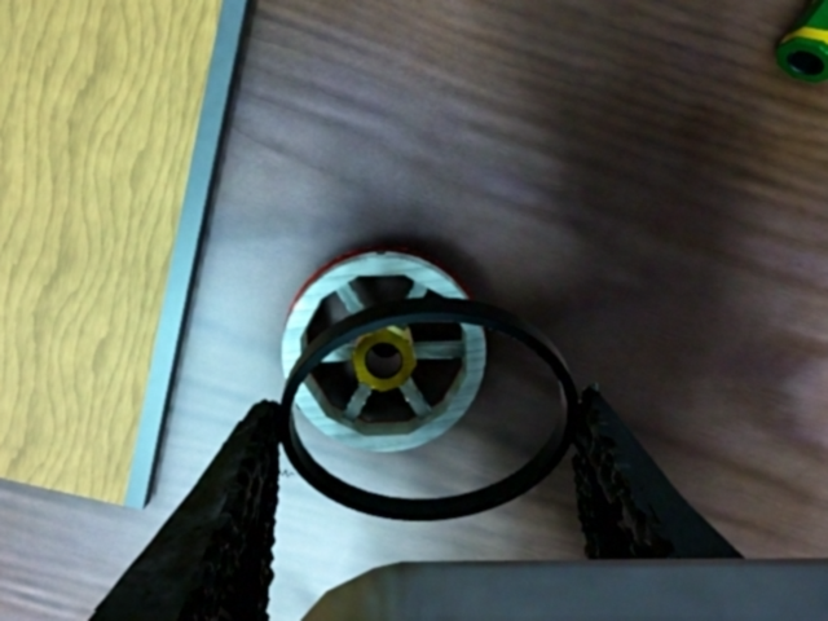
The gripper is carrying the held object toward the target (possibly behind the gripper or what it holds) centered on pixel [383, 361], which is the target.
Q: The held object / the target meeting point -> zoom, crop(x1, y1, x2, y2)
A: crop(240, 140, 710, 610)
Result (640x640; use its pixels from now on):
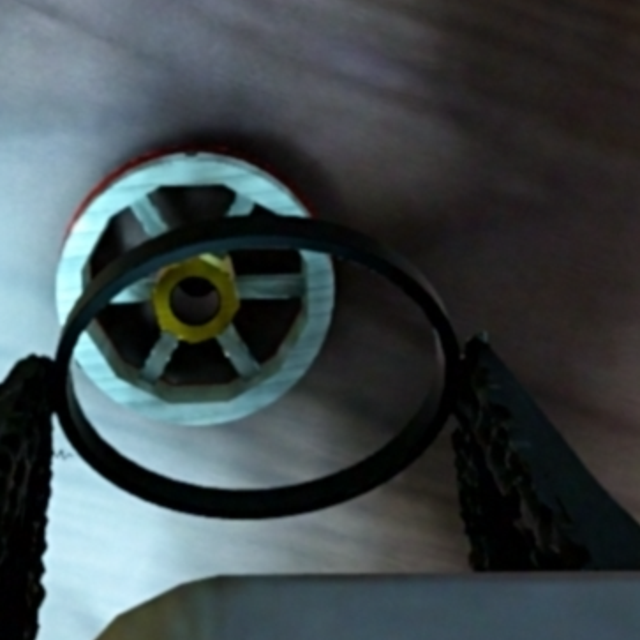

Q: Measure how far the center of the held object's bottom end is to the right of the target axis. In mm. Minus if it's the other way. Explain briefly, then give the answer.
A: Leading end at (255, 376), target at (195, 302)
Gap along the axis ≈ 33.5 mm
Pushed straight on, it lands at (247, 322)
Its miss has a component of 51.6 px right
Scale that way ≈ 4.35 px/mm
Offset = 51.6 / 4.35 = 11.9 mm
=> 11.9

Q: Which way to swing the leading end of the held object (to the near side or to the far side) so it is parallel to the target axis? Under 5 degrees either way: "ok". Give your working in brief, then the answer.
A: If it were straight, the held object would be seen about 22° from end-on
It's seen about 46° from end-on
Its tail end leans 46 - 22 = 24° to the far side, so its leading end points to the near side
=> Far side

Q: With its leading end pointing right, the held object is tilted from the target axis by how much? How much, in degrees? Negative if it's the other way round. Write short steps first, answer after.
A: Leading end at (255, 376)
10 mm back along its center line: (258, 419)
If it were straight, that would be at (258, 398)
The difference has a component of 0.2 px right
At about 5.83 px/mm, that's 0.2 / 5.83 = 0.0 mm
Its tail end leans asin(0.0 / 10) = 0° that way
=> 0

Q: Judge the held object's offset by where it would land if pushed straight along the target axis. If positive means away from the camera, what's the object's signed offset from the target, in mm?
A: +5.0 mm

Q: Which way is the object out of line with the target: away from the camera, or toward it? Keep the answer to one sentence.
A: It is out of line away from the camera.

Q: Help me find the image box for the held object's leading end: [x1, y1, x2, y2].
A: [56, 213, 451, 495]

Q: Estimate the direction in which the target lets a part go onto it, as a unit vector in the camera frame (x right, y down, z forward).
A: [-0.03, -0.17, 0.98]

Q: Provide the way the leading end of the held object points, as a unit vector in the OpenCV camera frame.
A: [-0.04, -0.57, 0.82]
